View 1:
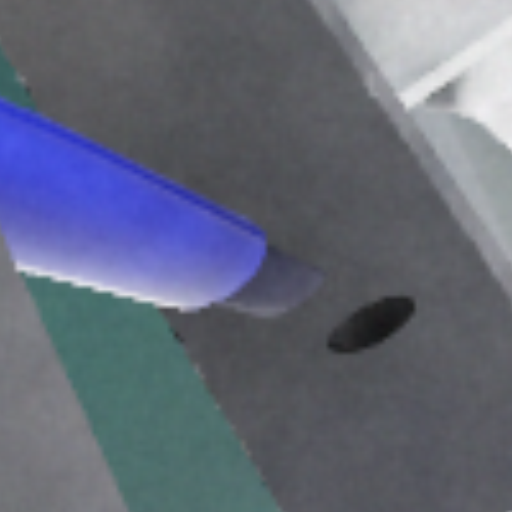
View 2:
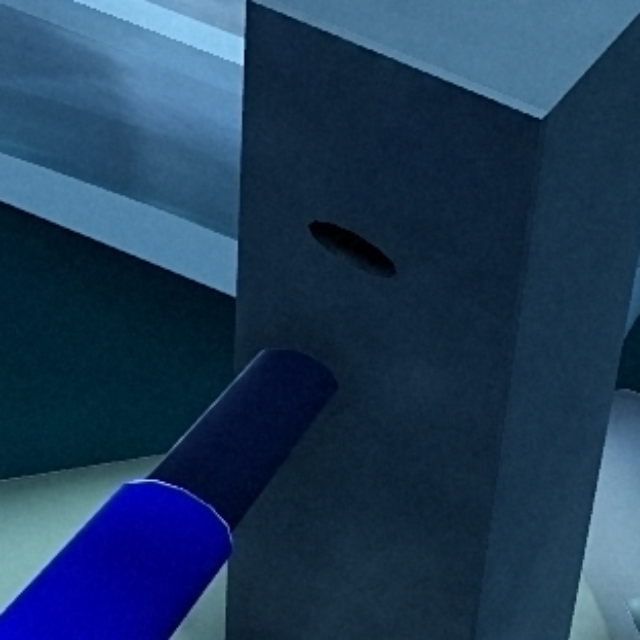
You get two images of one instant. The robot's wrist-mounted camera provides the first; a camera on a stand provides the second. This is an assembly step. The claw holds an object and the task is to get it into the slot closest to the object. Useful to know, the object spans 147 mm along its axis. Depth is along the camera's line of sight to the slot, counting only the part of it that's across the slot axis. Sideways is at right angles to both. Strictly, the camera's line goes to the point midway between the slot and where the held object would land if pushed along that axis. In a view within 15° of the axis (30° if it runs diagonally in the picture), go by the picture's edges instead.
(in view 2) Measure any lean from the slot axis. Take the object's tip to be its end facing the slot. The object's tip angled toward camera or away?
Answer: away

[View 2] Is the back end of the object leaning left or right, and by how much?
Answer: Right, 2°

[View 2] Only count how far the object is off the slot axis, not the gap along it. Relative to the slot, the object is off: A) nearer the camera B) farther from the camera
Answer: B

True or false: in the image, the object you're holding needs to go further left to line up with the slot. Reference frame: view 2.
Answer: True

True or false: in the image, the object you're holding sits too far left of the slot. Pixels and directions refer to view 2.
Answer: False

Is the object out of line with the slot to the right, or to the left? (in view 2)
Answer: right
